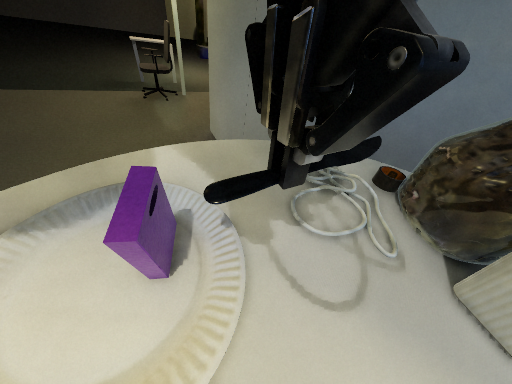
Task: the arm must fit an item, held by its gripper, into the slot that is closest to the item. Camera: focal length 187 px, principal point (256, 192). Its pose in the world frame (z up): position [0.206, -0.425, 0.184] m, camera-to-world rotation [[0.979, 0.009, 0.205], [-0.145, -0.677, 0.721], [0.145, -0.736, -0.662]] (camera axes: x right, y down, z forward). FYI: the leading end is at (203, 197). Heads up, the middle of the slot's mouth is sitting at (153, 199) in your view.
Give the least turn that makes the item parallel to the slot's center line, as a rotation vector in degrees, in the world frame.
[0, 9, -16]
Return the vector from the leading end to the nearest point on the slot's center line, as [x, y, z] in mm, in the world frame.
[0.0, -2.1, -0.6]
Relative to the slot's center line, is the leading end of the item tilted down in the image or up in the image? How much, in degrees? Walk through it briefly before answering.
Leading end at (203, 197)
50 mm back along its center line: (265, 178)
If it were straight, that would be at (270, 197)
The difference has a component of 19.3 px up in the image
At about 1.26 px/mm, that's 19.3 / 1.26 = 15.3 mm
Its rear end leans asin(15.3 / 50) = 18° that way, so its leading end points down in the image
=> 18° down
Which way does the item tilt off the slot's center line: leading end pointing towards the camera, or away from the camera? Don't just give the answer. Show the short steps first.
If it were straight, the item would be seen about 86° from end-on
It's seen about 92° from end-on
Its rear end leans 92 - 86 = 6° away from the camera, so its leading end points towards the camera
=> towards
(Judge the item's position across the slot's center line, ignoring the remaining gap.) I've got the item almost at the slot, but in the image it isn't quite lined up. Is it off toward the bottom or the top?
top
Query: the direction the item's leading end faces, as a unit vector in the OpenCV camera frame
[-0.91, 0.29, -0.29]
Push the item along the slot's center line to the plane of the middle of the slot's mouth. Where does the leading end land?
(154, 196)
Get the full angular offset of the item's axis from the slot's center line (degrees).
19
